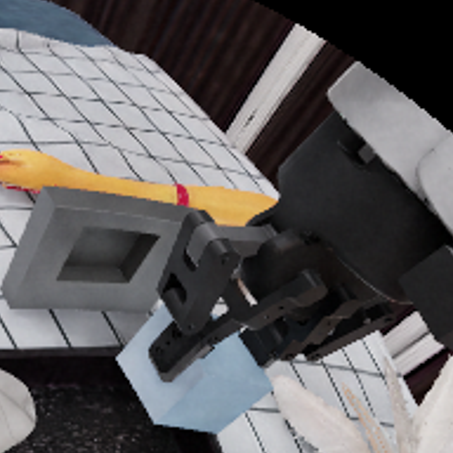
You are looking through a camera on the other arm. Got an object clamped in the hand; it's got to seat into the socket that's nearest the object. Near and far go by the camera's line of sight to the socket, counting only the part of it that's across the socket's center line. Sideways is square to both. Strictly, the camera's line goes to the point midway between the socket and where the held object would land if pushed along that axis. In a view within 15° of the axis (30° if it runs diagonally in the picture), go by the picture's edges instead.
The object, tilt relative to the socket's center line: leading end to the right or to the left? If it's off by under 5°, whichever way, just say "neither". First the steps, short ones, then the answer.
Leading end at [174, 337]
30 mm back along its center line: [199, 380]
If it were straight, that would be at [196, 382]
The difference has a component of 2.9 px to the right
At about 1.77 px/mm, that's 2.9 / 1.77 = 1.6 mm
Its back end leans asin(1.6 / 30) = 3° that way, so its leading end points to the left
Answer: neither

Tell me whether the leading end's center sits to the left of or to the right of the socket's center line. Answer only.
right

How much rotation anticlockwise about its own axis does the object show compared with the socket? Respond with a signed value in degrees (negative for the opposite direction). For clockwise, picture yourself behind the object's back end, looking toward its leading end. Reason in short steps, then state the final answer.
Across its leading end, its midline runs from [150, 363] to [199, 310]
Matched to the socket, that would run from [155, 363] to [194, 309]
So it's rolled about 8° clockwise
Answer: -8
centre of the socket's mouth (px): [107, 257]
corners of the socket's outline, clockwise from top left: [84, 225], [160, 235], [126, 286], [55, 281]
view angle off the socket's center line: 53°
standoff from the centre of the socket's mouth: 74.3 mm
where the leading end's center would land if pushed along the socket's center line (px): [119, 243]
